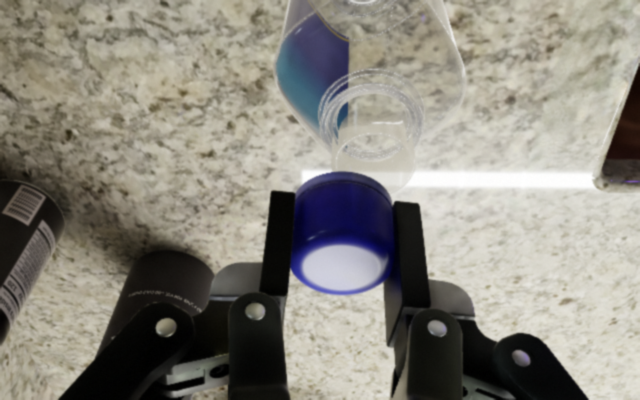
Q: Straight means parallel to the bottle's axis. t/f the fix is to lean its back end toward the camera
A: true
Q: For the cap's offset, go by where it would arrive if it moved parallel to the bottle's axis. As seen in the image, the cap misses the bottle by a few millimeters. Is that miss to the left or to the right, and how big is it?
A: To the left, 9.5 mm
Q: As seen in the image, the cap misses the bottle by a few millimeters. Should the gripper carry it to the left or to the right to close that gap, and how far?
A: To the right, 9.5 mm
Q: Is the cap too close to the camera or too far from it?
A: Too far
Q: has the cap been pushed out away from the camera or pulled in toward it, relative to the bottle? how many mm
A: pushed out away from the camera, 11.3 mm
